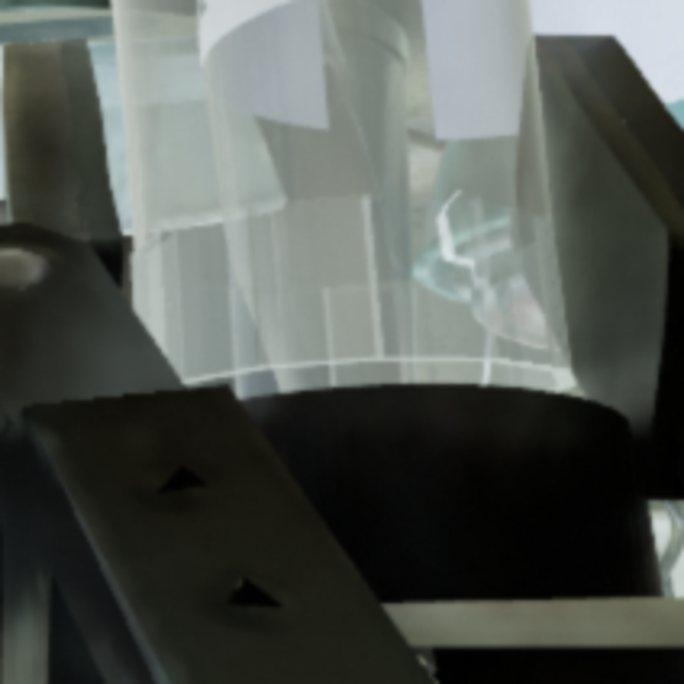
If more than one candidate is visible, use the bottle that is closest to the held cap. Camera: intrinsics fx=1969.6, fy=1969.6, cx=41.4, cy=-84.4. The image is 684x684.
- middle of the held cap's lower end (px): [356, 453]
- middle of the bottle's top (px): [355, 393]
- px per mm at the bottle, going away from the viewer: 1.8
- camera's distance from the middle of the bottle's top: 16.7 cm
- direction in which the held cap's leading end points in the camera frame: [-0.03, -0.88, 0.47]
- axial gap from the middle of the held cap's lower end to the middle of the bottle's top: 0.0059 m
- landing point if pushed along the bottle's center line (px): [349, 373]
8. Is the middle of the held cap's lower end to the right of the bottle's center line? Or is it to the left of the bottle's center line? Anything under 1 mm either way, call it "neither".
neither
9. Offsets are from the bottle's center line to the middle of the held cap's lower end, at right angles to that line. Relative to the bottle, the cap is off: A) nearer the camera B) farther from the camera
A
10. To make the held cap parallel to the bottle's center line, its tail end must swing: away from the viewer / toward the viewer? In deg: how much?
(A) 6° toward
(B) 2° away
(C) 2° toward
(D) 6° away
D
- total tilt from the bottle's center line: 6°
